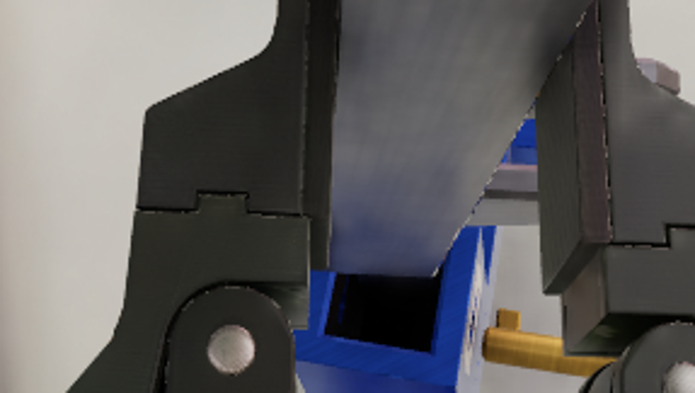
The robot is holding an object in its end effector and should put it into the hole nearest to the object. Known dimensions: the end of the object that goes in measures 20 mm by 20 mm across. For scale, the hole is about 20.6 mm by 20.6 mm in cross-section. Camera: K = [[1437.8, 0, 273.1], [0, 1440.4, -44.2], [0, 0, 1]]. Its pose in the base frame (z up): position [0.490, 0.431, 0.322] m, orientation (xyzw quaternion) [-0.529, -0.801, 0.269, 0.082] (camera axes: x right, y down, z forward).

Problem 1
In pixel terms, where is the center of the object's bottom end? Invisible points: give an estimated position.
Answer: (381, 219)
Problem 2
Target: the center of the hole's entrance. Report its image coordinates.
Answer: (385, 290)
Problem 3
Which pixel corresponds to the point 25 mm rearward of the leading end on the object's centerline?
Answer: (388, 191)
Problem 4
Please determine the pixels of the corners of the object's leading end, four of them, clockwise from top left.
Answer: (327, 161), (437, 167), (435, 278), (323, 272)
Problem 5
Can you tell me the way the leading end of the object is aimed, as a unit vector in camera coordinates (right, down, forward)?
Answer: [0.02, 0.35, 0.94]
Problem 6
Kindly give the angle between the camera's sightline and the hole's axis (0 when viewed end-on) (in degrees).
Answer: 19
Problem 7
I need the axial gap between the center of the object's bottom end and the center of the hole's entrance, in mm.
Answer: 21.9
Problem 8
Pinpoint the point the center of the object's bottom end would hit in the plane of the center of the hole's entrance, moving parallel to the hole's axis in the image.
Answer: (391, 260)
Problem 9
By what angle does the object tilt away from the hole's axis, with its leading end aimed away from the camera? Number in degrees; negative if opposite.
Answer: +12
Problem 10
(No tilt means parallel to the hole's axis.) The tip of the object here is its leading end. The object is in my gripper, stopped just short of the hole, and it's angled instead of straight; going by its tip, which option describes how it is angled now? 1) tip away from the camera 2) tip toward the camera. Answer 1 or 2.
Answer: 1
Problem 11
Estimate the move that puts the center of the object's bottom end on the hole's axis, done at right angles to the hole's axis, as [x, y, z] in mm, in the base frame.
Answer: [5.8, 1.3, 0.0]
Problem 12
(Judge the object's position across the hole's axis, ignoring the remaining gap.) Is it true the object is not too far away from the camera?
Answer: No
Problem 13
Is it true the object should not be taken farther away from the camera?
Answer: Yes
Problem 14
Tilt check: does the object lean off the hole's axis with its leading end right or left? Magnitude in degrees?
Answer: 5° left
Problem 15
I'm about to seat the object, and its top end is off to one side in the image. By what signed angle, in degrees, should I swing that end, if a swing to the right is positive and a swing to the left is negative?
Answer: -5°
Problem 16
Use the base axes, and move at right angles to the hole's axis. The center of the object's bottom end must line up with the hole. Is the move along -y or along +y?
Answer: +y
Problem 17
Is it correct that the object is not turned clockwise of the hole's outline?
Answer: Yes
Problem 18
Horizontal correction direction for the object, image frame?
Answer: left
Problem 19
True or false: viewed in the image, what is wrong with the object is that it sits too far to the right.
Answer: True
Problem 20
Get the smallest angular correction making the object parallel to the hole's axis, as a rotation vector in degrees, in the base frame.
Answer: [11, -7, 0]
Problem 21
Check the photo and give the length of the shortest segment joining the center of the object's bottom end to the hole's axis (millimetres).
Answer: 6.0
